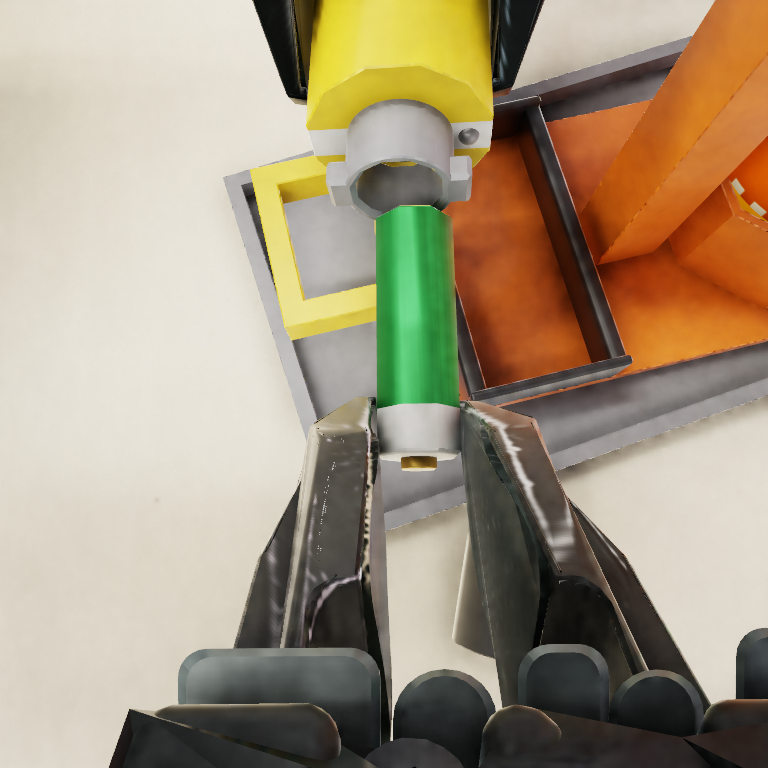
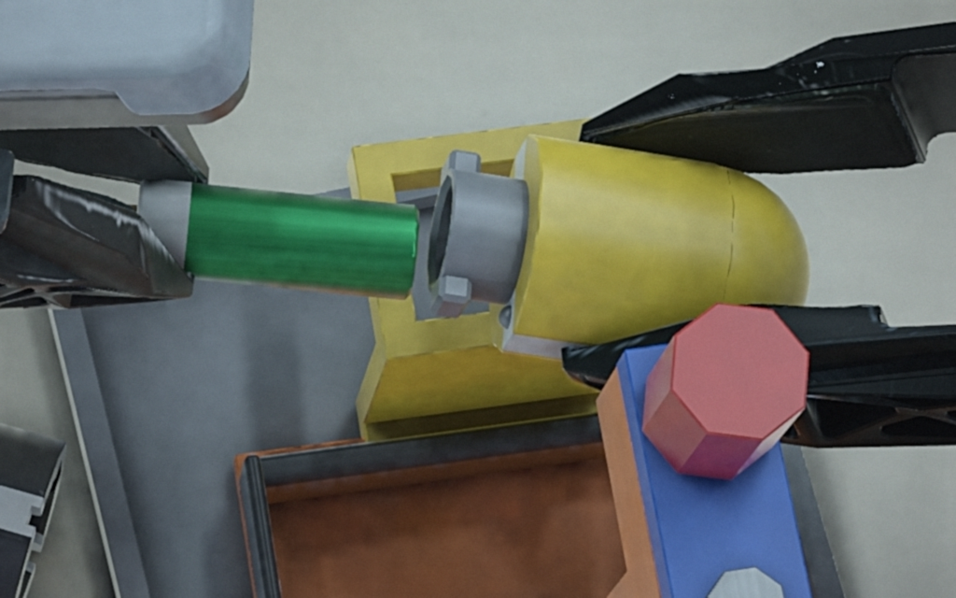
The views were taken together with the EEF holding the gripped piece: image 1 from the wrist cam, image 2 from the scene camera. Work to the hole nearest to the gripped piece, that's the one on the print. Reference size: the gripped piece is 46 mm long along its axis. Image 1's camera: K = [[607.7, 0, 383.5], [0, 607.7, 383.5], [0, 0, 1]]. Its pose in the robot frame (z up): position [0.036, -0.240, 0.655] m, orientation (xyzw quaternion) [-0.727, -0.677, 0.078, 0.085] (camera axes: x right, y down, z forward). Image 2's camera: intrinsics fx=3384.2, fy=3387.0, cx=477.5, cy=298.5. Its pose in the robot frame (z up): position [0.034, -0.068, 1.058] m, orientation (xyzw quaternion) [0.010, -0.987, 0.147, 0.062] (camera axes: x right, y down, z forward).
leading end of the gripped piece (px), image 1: [413, 222]
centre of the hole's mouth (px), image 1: [399, 193]
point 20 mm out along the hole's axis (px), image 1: [397, 293]
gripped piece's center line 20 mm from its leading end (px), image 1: [415, 323]
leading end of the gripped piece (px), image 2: [414, 253]
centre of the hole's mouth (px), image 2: [440, 230]
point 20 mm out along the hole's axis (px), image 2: [315, 211]
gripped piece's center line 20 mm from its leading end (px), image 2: [288, 240]
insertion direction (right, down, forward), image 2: [0.97, 0.15, 0.17]
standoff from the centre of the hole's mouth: 3.0 mm
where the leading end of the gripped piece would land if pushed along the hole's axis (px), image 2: [432, 256]
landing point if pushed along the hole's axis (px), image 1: [413, 208]
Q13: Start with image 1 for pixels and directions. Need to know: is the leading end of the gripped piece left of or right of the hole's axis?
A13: right
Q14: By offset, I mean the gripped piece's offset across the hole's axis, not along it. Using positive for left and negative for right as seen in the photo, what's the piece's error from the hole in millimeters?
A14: -2.6 mm
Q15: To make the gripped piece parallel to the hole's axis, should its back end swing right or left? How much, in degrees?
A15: 1 degree left
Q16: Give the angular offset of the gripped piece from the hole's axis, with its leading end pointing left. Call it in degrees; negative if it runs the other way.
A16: 1
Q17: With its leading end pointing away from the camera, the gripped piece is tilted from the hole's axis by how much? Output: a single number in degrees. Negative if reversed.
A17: -5
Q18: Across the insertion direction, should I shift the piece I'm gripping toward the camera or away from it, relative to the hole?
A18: I should shift it toward the camera.
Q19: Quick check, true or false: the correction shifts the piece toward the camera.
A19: True
